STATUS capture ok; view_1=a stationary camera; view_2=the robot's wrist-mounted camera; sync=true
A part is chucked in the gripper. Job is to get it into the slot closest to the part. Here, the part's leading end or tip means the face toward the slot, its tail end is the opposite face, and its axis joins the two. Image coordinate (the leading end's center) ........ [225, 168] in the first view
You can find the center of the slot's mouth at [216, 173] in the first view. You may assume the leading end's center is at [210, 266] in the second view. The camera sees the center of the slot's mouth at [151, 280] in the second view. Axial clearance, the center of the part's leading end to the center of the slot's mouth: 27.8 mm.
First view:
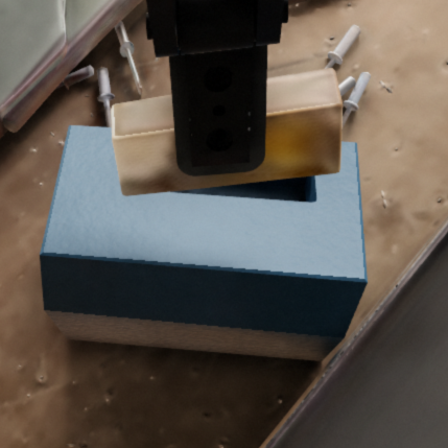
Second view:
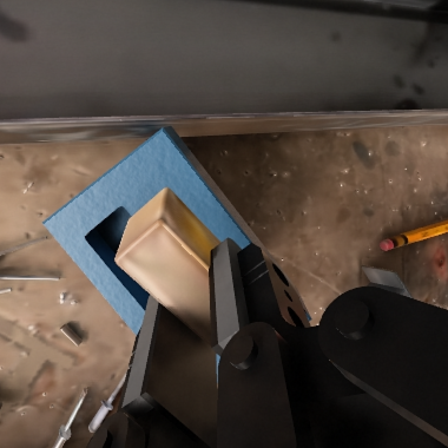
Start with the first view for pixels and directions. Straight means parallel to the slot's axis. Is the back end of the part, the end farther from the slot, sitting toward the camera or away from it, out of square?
Away from it
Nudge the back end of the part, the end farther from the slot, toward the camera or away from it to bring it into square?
Toward the camera
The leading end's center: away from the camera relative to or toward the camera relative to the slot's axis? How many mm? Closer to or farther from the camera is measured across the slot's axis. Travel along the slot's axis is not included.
Toward, 30.2 mm
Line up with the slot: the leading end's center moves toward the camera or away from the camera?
Away
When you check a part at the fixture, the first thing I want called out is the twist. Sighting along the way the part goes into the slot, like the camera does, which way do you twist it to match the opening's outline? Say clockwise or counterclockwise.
clockwise
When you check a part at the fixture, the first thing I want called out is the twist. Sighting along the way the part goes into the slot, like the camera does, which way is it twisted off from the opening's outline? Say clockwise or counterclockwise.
counterclockwise
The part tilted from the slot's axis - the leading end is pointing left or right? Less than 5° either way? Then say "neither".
Right
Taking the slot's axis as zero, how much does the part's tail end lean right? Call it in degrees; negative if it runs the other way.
-12
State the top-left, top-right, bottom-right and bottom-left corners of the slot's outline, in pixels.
[125, 146], [315, 158], [316, 202], [118, 188]
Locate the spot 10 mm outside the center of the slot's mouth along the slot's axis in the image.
[220, 148]
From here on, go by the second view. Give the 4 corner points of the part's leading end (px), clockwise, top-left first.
[125, 219], [167, 184], [285, 308], [245, 334]
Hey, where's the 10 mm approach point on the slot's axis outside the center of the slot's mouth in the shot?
[146, 292]
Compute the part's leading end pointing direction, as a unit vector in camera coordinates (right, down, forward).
[-0.02, -0.34, 0.94]
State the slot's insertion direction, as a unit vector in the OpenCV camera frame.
[0.04, -0.13, 0.99]
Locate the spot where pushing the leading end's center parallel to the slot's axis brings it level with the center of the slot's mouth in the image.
[210, 236]
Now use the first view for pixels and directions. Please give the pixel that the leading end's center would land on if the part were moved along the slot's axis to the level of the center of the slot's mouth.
[212, 240]
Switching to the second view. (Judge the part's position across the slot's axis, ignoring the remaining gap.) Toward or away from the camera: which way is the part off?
Toward the camera
